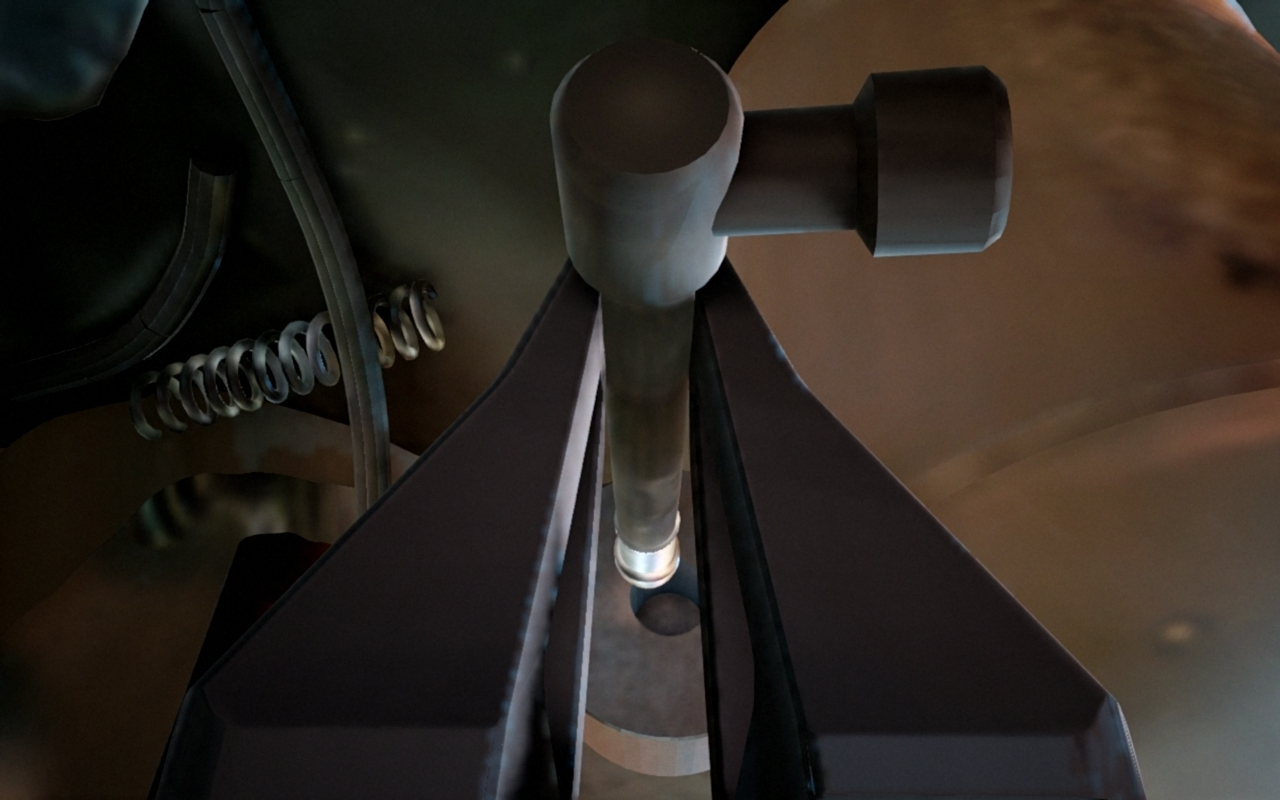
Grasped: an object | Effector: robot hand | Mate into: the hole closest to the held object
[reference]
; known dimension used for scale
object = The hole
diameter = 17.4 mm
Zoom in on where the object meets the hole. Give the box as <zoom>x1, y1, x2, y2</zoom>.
<zoom>510, 370, 810, 670</zoom>
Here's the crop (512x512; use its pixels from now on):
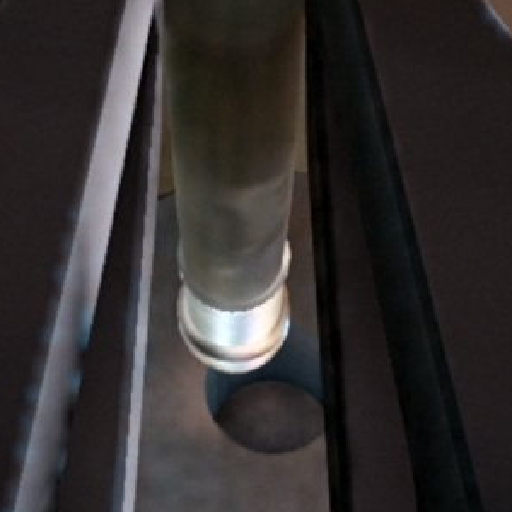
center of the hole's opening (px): [272, 386]
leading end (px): [233, 322]
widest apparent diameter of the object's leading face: 104 px
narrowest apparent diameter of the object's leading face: 102 px
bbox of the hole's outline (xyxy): [203, 320, 342, 454]
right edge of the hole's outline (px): [342, 386]
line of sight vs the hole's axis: 18°
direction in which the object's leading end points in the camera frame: [0.01, 0.37, 0.93]
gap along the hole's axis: 7.7 mm
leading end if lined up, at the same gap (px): [273, 367]
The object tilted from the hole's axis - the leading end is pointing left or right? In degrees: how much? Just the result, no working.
1° left
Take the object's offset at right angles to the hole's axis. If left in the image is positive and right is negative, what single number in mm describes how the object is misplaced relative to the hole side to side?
+5.0 mm
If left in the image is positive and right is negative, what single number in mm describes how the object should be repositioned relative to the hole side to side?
-5.0 mm
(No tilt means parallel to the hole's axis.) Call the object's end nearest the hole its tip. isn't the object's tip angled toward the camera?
no
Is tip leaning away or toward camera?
away
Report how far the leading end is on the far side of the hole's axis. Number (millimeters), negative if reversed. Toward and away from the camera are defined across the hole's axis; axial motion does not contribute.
+5.7
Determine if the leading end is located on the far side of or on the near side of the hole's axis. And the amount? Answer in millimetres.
5.7 mm to the far side
